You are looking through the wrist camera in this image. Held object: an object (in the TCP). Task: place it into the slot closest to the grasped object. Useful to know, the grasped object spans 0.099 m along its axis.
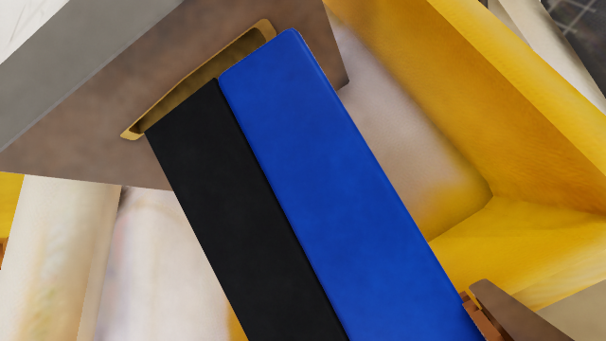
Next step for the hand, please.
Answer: Swing the object's rear end 3.3 deg left and 8.8 deg to the near side, pivoting on its leading end. Shift the object 5.5 mm left and 9.3 mm to the far side. Then push it straight in.
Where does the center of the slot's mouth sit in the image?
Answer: (192, 85)
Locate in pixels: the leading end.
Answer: (213, 82)
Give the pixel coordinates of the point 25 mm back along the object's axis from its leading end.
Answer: (259, 169)
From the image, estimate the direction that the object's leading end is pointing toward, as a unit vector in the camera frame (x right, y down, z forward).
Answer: [-0.48, -0.87, 0.13]
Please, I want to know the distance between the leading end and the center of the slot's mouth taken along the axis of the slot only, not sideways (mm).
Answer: 9.2
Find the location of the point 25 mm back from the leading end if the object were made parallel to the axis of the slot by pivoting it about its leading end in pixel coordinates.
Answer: (252, 167)
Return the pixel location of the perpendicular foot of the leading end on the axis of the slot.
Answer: (203, 110)
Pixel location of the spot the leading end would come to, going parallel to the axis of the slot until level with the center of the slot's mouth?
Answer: (201, 56)
